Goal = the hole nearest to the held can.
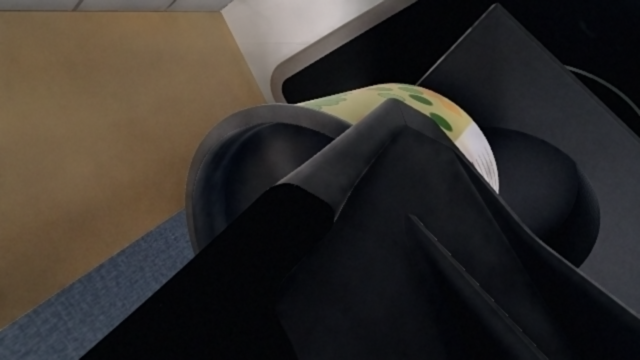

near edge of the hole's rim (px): (504, 128)
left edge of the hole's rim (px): (378, 199)
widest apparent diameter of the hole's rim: 223 px
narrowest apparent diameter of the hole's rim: 171 px
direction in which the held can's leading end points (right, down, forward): [0.53, -0.32, 0.79]
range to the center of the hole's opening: 12.4 cm
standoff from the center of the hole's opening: 8 mm
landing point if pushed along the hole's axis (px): (395, 172)
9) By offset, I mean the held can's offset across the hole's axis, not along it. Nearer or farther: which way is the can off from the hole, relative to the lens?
Nearer
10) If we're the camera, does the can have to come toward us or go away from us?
away from us
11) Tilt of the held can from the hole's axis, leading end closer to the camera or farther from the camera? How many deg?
farther, 4°
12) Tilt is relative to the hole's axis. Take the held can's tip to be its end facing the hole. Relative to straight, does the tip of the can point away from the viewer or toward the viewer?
away
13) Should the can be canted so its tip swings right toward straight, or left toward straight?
Left
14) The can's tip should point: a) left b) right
a
